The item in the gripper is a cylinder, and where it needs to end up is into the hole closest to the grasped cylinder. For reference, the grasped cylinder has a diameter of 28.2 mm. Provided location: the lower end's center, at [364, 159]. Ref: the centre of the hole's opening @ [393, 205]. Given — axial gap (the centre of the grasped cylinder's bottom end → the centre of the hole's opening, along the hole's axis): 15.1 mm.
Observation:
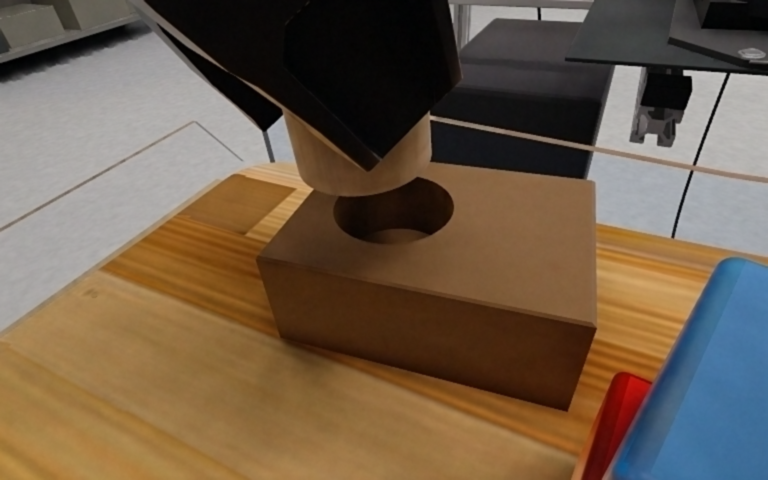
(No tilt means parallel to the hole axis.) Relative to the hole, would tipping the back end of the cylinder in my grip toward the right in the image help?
Yes
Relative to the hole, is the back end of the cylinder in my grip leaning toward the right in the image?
No
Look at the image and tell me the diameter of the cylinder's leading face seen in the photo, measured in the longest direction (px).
134 px
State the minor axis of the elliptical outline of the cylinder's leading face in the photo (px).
66 px
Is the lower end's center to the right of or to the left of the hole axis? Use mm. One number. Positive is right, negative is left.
-5.5
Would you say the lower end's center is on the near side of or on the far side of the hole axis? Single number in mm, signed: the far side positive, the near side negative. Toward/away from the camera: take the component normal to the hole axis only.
-4.1
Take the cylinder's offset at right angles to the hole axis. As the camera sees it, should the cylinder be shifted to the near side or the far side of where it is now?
the far side
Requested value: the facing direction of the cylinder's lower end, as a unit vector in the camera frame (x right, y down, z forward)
[0.11, 0.77, 0.63]
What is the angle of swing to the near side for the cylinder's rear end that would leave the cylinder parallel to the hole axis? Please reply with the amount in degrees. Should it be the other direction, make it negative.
0
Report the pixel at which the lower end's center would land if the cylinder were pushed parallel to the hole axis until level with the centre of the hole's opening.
[370, 217]
